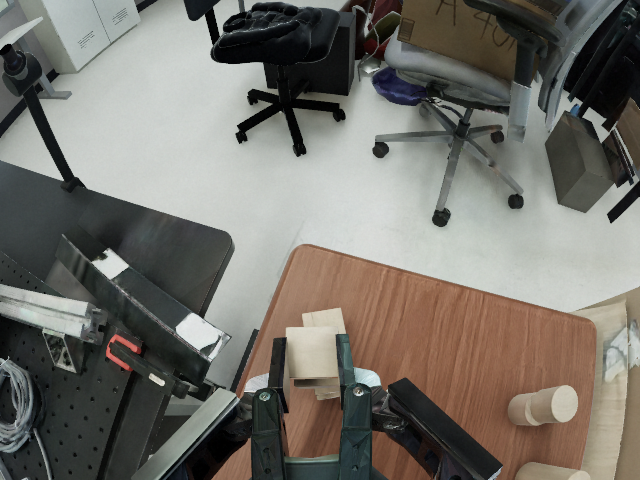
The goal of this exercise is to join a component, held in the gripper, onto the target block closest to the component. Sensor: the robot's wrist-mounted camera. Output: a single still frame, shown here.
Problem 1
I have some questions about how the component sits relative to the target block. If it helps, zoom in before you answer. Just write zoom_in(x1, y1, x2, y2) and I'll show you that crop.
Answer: zoom_in(240, 300, 350, 410)
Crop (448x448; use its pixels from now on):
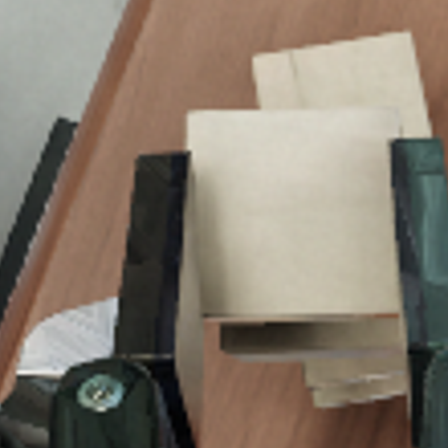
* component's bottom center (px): (300, 223)
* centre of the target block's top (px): (315, 251)
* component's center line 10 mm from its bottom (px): (296, 214)
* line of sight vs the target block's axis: 8°
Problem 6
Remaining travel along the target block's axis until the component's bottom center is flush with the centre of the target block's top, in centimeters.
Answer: Hard to tell from nearly end-on: probably 0.00 to 1.90 cm. A look from the side would settle it.
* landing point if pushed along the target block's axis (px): (302, 229)
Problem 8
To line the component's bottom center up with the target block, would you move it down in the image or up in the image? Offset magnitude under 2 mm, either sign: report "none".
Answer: down
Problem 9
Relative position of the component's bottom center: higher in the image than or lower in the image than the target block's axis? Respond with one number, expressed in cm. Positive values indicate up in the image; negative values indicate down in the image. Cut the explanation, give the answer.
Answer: 0.33
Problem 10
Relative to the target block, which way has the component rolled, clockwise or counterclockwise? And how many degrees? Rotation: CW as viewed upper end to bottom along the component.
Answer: clockwise, 1°
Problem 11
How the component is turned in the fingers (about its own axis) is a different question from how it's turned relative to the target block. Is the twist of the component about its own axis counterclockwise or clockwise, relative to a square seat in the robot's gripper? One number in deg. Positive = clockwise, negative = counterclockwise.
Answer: 2
